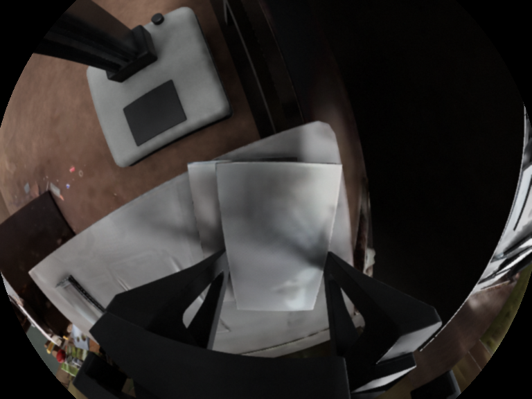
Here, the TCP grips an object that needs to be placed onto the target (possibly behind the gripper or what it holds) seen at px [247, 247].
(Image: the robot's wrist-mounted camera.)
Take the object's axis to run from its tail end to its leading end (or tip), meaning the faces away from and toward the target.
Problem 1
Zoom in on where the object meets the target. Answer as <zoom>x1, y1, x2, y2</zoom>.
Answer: <zoom>70, 69, 400, 399</zoom>
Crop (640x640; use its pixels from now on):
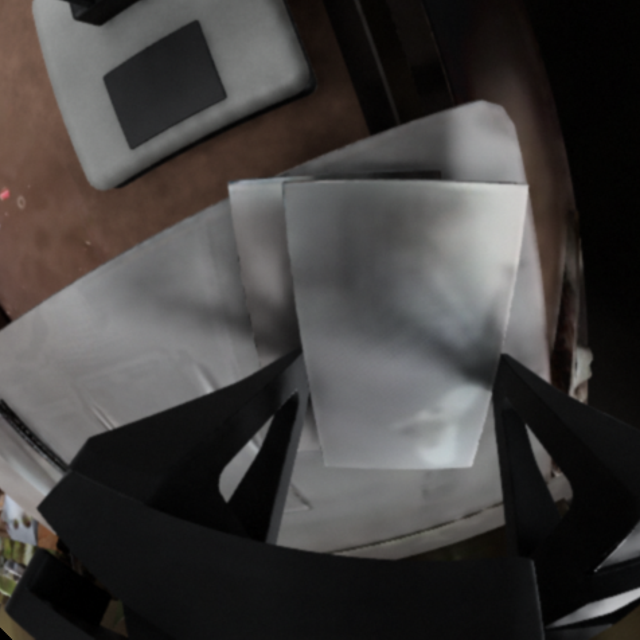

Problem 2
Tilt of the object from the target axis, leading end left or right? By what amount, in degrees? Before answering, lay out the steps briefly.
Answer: Leading end at (402, 363)
10 mm back along its center line: (402, 385)
If it were straight, that would be at (408, 384)
The difference has a component of 6.2 px left
At about 3.45 px/mm, that's 6.2 / 3.45 = 1.8 mm
Its tail end leans asin(1.8 / 10) = 10° that way, so its leading end points right
=> 10 degrees right

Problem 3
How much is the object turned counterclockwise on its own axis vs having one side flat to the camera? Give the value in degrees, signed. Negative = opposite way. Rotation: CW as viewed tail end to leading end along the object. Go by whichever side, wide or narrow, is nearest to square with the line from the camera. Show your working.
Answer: Across its leading end, its midline runs from (306, 360) to (496, 361)
Square to the camera, that would run from (307, 363) to (497, 358)
So it's rolled about 2° clockwise
=> -2

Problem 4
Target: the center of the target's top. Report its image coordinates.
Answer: (344, 345)

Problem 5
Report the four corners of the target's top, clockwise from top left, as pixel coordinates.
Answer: (225, 181), (442, 169), (422, 439), (283, 452)

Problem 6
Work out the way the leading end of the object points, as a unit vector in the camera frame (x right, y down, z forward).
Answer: [0.03, -0.41, 0.91]

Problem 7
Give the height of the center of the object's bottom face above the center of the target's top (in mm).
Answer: 13.1

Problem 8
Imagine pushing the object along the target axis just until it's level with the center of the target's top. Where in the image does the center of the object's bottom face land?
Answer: (394, 339)

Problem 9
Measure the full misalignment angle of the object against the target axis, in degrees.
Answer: 10
